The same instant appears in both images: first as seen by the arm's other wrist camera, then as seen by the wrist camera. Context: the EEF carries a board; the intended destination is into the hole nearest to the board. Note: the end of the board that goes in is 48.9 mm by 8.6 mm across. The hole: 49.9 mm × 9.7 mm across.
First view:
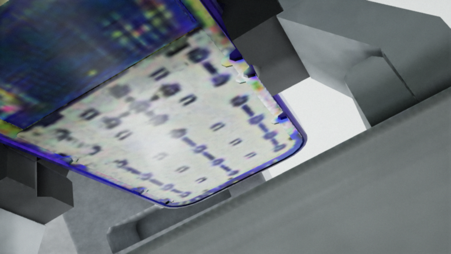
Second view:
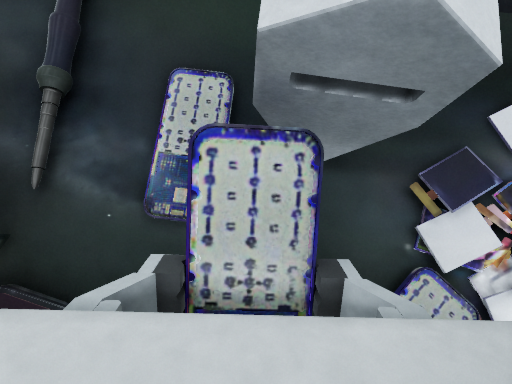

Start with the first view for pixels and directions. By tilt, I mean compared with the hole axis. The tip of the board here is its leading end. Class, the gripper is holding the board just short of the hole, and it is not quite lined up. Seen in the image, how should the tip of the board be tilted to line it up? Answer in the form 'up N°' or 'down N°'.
up 15°
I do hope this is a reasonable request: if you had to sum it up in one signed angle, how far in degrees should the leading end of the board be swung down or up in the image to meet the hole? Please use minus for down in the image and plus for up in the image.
+15°
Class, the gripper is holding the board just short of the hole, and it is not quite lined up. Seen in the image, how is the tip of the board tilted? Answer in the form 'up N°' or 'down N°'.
down 15°
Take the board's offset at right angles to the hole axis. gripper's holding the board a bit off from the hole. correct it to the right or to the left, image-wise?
to the left
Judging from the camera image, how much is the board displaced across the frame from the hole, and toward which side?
31.0 mm toward the right
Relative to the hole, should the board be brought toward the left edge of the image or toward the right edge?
It should be brought toward the left edge.
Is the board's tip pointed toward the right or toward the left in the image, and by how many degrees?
Toward the right, 13°
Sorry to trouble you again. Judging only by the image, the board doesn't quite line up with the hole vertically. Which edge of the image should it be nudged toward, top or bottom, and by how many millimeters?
Bottom, 15.6 mm
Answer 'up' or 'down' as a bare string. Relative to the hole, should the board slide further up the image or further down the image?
down
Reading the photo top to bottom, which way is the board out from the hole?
Toward the top
